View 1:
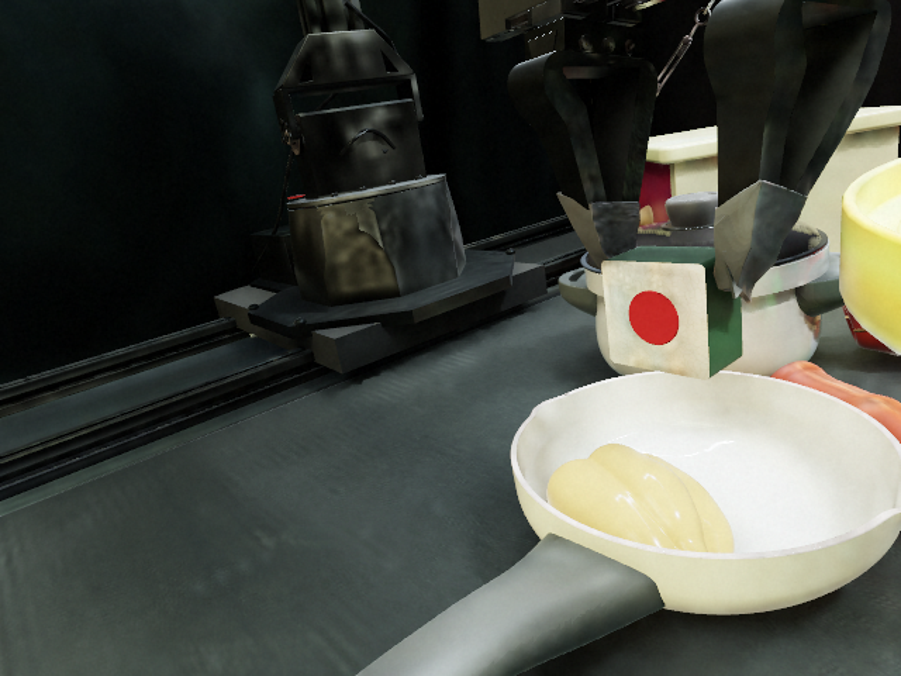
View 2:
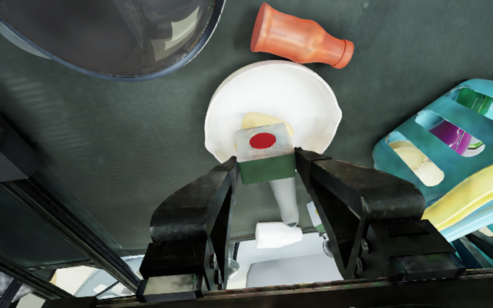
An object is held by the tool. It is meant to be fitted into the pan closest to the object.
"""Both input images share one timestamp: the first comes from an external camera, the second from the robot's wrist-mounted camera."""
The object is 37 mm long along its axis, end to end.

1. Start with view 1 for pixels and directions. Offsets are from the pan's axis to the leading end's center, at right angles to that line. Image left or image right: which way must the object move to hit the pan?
Image right
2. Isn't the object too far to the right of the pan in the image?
No
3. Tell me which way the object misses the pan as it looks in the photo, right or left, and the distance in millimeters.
Left, 3 millimeters
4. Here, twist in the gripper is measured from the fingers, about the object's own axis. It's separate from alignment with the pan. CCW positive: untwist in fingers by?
-4°
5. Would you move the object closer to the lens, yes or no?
Yes
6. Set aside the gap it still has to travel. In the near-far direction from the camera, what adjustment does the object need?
Move it nearer the camera.
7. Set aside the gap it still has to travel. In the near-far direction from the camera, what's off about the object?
It's too far from the camera.
